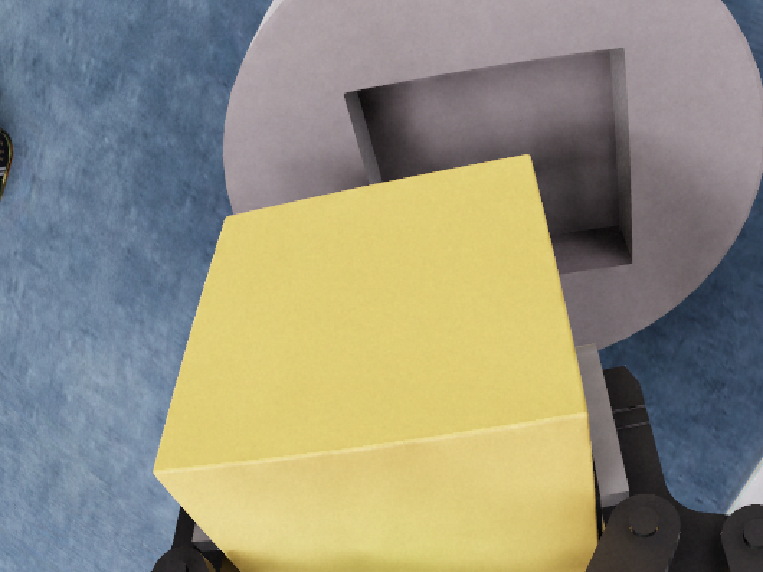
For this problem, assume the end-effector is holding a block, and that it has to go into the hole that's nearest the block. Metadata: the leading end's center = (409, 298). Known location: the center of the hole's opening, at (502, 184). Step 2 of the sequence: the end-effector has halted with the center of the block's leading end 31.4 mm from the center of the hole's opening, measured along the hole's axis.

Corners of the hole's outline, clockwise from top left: (342, 93), (624, 47), (632, 263), (402, 298)
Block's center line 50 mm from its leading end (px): (408, 469)
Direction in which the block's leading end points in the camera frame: [0.00, -0.68, 0.74]
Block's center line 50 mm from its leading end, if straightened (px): (407, 468)
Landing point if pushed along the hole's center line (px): (409, 221)

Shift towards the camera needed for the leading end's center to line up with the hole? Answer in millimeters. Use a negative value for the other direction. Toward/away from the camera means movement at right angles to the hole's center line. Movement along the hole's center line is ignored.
10.3

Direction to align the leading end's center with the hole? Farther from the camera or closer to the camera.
Closer

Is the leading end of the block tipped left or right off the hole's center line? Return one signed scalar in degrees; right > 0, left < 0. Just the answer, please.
0

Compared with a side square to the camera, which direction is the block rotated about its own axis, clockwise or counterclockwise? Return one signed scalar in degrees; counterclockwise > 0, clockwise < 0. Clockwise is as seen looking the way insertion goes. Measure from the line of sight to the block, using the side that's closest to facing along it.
14

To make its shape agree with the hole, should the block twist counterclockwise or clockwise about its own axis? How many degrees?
Clockwise, 2°
